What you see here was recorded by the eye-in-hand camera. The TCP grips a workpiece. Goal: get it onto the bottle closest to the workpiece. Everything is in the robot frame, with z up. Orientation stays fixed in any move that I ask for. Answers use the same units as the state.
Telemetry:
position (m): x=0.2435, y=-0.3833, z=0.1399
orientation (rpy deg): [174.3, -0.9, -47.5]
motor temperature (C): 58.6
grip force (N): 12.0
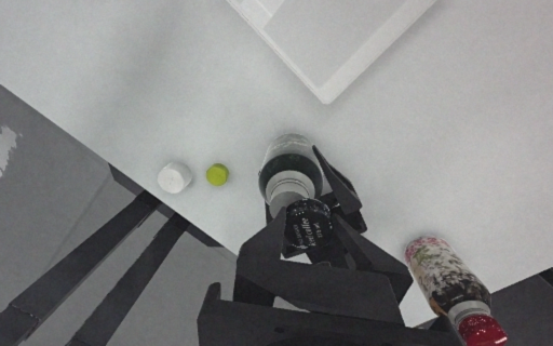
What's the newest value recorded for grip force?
12.0 N
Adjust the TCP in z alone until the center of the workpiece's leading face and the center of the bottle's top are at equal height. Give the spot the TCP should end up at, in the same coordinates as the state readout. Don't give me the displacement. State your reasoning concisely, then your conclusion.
Now at x=0.2435, y=-0.3833, z=0.1399
Move by x=0.0000, y=0.0000, z=-0.0043
x: 0.2435 + 0.0000 = 0.2435
y: -0.3833 + 0.0000 = -0.3833
z: 0.1399 - 0.0043 = 0.1356
Answer: x=0.2435, y=-0.3833, z=0.1356
